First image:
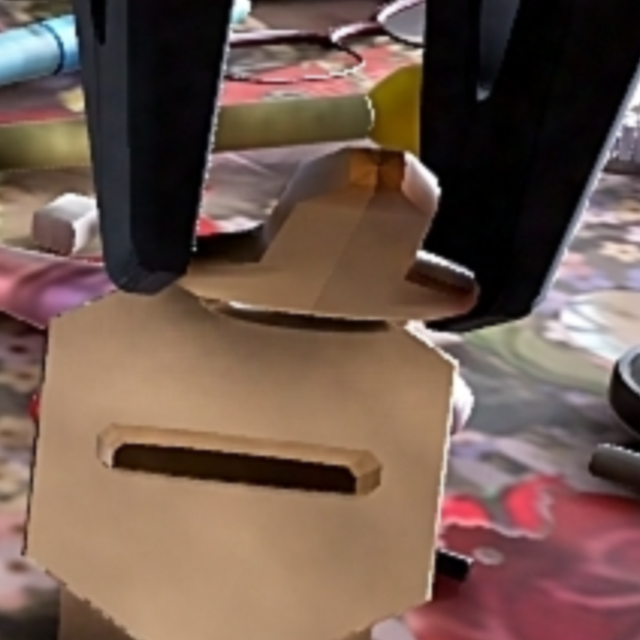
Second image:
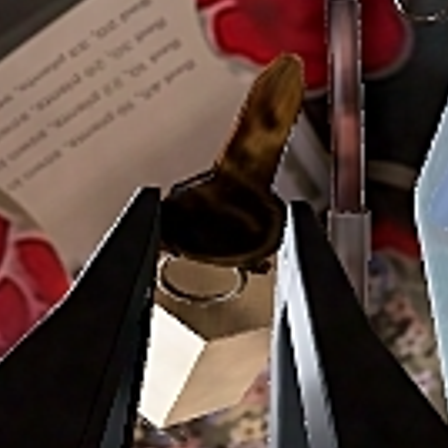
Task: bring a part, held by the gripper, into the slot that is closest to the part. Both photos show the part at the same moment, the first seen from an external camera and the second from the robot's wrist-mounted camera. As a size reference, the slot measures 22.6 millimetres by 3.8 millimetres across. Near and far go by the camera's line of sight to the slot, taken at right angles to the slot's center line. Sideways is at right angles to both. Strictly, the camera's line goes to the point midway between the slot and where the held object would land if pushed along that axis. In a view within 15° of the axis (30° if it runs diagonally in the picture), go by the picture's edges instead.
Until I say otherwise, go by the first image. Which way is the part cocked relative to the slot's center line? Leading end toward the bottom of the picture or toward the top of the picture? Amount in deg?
up, 1°
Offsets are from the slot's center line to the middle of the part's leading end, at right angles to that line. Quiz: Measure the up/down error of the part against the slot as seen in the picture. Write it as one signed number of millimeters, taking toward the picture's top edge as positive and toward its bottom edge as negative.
+10.8 mm
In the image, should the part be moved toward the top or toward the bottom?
Bottom
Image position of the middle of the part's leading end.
(298, 321)
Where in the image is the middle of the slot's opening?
(238, 459)
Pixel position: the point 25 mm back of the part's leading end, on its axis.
(323, 272)
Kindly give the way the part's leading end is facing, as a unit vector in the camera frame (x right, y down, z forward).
[0.04, -0.07, 1.00]
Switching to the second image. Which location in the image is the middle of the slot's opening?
(213, 255)
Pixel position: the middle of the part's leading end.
(190, 301)
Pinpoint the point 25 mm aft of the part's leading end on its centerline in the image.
(228, 210)
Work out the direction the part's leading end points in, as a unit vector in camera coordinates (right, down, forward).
[-0.22, 0.60, 0.77]
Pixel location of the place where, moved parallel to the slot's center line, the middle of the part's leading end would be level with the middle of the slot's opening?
(189, 302)
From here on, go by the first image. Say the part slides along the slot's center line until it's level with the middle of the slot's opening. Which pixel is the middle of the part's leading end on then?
(298, 321)
